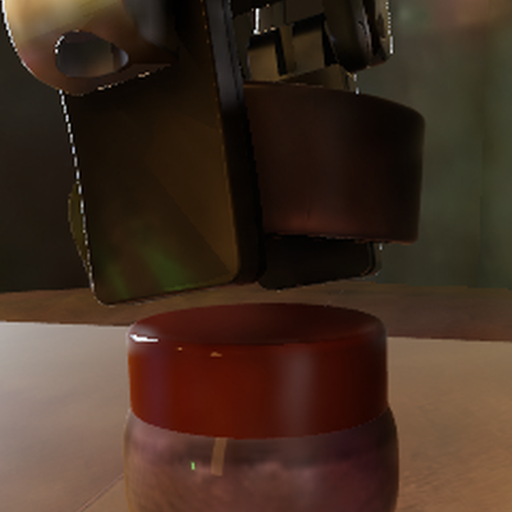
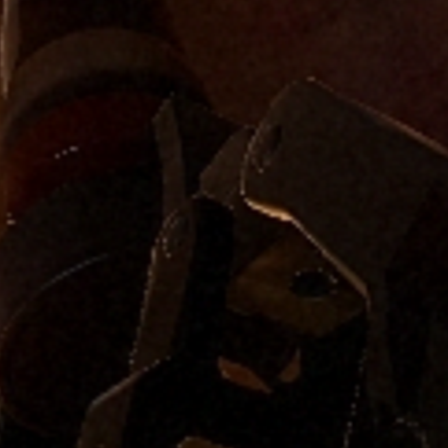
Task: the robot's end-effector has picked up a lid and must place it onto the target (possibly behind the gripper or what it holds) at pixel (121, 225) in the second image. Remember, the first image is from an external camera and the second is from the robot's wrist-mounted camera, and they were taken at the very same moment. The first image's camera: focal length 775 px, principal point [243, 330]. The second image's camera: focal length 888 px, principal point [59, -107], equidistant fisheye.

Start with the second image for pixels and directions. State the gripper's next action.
Swing the lid's tail end 5° to the left and 4° away from the viewer, pivoting on its leading end. Then guide it straight on.
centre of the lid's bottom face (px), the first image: [254, 235]
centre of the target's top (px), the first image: [255, 318]
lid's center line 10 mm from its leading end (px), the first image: [257, 171]
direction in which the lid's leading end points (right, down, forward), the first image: [-0.05, 0.99, 0.11]
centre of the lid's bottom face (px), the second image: [130, 277]
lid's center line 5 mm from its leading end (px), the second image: [136, 297]
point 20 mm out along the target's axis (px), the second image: [135, 308]
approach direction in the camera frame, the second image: [-0.06, -0.40, 0.92]
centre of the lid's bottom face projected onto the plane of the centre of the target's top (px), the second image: [121, 224]
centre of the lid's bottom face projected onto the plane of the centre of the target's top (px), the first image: [255, 318]
